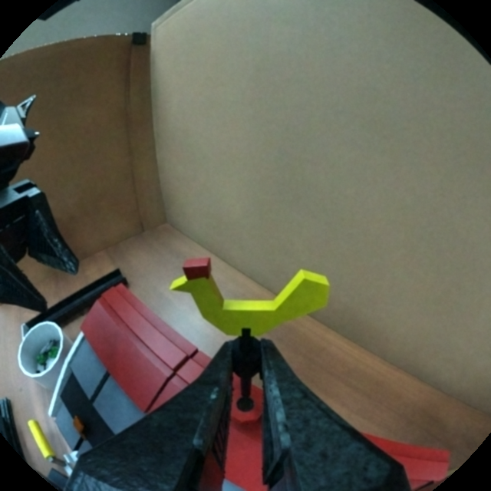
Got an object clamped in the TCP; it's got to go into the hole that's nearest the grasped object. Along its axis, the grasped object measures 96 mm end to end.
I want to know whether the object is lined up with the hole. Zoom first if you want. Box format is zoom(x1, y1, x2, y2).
zoom(200, 340, 300, 440)
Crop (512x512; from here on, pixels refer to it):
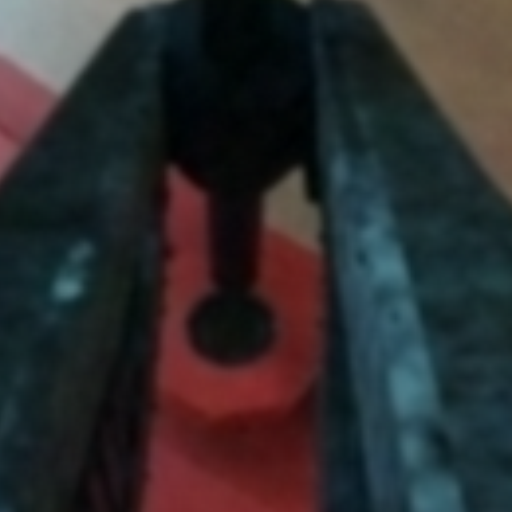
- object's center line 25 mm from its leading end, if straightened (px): (238, 230)
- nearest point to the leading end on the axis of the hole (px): (231, 323)
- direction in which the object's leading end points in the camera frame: [0.00, 0.89, 0.45]

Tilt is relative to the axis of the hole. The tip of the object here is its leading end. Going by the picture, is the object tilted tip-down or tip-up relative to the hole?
tip-down

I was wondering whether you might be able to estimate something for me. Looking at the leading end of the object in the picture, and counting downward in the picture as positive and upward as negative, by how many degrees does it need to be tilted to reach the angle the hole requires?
-8°

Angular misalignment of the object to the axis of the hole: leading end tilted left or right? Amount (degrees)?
1 deg right
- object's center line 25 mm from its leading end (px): (234, 200)
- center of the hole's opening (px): (231, 327)

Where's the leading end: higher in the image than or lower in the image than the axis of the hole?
higher

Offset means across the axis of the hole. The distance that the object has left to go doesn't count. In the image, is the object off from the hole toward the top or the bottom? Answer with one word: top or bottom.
top
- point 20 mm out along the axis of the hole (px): (234, 288)
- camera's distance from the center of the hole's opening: 13.9 cm

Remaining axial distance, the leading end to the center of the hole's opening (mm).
Can't tell exactly from nearly end-on: roughly 0 to 11 mm. A side view would settle it.
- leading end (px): (234, 289)
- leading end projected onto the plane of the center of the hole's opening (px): (233, 294)
